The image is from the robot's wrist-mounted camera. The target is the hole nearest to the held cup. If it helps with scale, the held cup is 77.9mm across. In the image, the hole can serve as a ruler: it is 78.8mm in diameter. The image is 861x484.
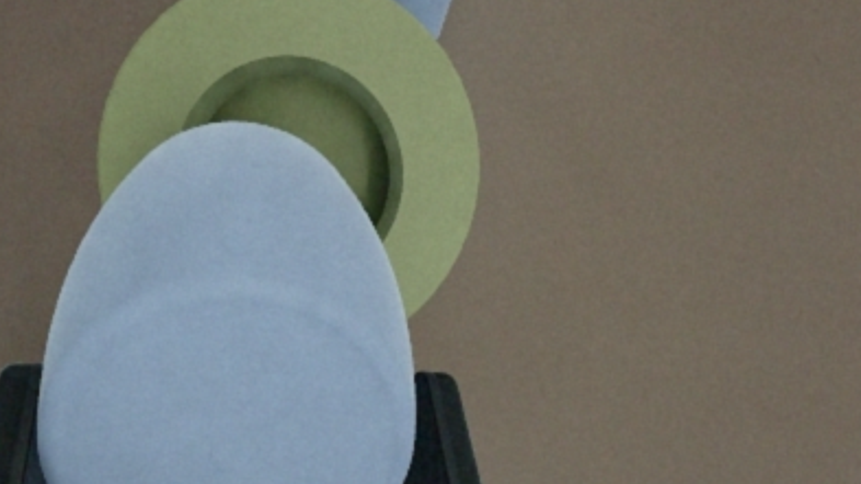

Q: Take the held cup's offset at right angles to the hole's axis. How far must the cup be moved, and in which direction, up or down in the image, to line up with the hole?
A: 22.2 mm up

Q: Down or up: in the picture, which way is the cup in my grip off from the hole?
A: down

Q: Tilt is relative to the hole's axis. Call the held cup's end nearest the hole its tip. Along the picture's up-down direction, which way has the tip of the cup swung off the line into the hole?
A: Upward

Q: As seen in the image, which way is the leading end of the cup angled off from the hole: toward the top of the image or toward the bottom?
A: top

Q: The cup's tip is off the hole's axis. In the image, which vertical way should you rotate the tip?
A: Down

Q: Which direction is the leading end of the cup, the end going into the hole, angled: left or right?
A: left

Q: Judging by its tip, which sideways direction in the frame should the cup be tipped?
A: Right

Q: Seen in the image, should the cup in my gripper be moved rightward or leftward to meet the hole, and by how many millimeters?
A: Rightward, 14.3 mm
